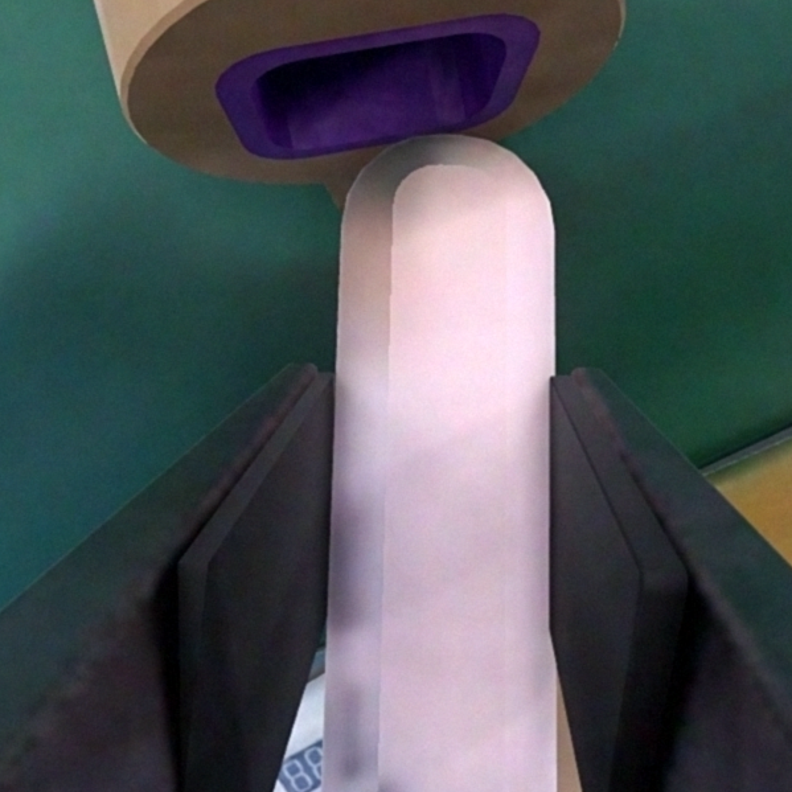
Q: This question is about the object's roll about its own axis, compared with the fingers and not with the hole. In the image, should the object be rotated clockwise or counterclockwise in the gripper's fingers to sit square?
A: counterclockwise
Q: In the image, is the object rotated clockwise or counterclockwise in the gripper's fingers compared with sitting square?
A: clockwise
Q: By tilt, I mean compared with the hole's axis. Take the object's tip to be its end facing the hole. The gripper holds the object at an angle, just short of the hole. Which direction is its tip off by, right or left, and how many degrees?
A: Right, 11 degrees
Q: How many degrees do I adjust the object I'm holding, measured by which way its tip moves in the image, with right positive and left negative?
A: -11°
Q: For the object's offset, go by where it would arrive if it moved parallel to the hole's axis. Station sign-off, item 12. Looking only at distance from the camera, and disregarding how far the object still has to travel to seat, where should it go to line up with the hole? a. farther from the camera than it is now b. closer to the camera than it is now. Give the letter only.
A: b
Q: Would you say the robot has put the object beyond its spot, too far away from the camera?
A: Yes
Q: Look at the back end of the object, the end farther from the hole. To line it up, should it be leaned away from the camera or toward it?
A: Away
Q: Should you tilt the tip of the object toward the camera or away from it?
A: toward
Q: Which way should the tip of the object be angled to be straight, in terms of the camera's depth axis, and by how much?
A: Toward the camera, 17°
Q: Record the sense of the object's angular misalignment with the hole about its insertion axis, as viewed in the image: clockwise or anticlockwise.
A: anticlockwise
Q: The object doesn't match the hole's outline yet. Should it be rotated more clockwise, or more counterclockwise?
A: It should be rotated more clockwise.
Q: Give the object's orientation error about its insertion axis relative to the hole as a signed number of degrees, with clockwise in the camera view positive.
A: -2°
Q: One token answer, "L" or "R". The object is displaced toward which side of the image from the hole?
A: R
